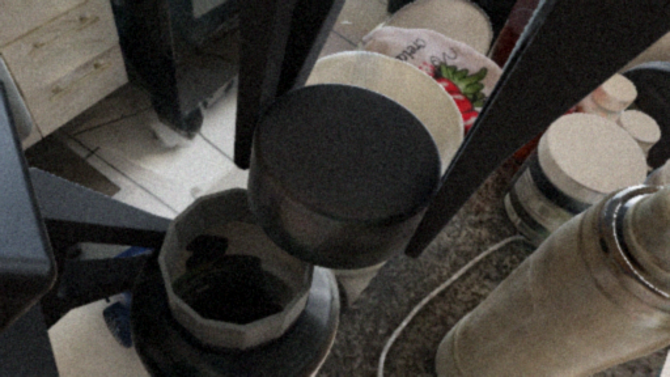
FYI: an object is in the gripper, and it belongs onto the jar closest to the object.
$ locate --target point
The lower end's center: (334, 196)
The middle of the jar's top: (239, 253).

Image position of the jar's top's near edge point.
(223, 329)

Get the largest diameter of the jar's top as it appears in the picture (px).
157 px

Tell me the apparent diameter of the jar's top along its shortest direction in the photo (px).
140 px

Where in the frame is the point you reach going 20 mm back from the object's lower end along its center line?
(350, 144)

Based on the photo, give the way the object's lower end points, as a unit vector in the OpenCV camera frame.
[-0.19, 0.63, 0.75]

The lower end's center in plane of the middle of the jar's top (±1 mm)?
no

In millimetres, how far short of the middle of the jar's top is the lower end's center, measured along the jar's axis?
9.4 mm

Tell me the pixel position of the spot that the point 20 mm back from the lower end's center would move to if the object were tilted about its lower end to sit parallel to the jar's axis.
(347, 152)

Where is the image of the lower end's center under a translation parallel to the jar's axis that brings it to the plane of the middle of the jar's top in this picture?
(329, 213)

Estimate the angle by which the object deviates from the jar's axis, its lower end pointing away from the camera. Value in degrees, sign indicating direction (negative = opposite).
-7

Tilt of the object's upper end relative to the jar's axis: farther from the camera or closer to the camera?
farther

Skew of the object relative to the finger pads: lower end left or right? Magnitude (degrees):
0°

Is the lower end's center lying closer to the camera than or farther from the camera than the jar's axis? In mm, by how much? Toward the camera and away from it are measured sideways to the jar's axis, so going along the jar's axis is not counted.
farther, 16.3 mm

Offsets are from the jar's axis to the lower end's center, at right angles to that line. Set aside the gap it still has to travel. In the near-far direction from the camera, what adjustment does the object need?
Move it nearer the camera.
